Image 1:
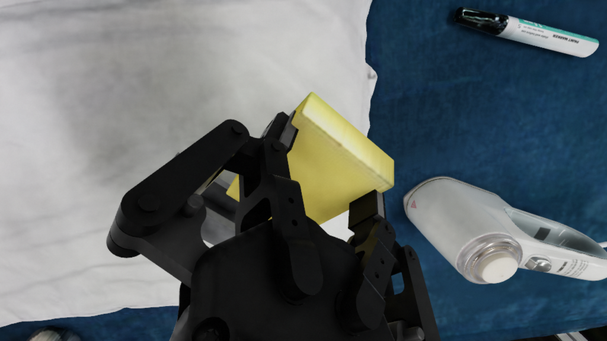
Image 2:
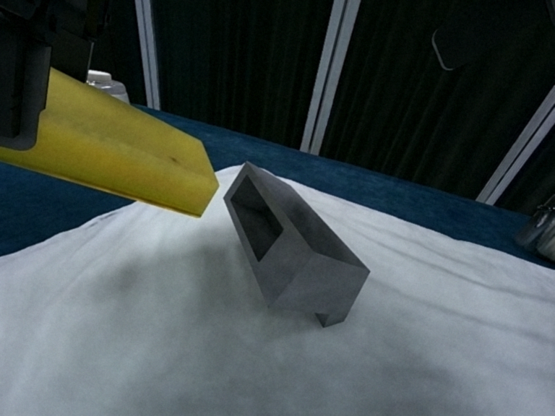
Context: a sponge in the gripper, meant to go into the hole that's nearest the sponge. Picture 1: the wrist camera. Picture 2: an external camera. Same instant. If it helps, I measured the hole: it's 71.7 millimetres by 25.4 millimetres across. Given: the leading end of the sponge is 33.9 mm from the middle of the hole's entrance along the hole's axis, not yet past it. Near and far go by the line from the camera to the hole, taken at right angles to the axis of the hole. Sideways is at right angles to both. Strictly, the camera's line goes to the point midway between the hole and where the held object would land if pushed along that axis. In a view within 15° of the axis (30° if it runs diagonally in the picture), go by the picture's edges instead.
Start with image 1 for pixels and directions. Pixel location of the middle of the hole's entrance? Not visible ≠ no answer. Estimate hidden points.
(228, 204)

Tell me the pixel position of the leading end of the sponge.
(267, 205)

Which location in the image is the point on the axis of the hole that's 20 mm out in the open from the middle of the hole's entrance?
(237, 196)

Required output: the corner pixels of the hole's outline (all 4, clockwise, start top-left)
(199, 172), (265, 212), (255, 235), (184, 194)

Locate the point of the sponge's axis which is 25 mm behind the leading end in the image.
(282, 193)

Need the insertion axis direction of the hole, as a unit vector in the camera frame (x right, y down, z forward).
[-0.59, 0.44, 0.68]

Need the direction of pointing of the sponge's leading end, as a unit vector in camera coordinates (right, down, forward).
[-0.58, 0.47, 0.66]

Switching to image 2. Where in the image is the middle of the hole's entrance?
(251, 211)

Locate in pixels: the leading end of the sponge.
(201, 174)

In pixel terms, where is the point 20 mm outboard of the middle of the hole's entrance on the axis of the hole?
(226, 201)

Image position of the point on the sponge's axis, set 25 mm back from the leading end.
(162, 158)

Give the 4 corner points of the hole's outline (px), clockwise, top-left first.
(246, 174), (284, 229), (258, 263), (229, 199)

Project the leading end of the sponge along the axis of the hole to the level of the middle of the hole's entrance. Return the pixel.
(243, 193)

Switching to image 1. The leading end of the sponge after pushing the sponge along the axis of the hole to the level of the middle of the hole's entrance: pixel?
(249, 218)

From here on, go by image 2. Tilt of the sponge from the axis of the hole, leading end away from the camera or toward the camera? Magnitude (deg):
0.4 deg away

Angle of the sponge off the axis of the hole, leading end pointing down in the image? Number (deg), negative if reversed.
-1.7

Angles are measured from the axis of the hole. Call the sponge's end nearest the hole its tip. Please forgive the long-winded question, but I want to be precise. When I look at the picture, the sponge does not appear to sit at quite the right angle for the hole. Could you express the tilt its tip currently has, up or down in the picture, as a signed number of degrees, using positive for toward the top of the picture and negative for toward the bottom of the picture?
+1.7°

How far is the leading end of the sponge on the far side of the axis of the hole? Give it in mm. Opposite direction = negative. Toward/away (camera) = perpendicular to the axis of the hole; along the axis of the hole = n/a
21.4

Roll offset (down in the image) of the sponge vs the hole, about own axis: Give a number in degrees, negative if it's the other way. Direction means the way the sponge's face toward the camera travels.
1.3

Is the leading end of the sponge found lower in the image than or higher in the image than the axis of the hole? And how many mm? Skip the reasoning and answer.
9.5 mm higher

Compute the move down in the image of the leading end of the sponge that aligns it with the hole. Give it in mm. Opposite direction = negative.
9.5

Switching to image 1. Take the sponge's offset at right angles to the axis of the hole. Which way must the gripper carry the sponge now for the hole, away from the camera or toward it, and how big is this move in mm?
Toward the camera, 7.9 mm.
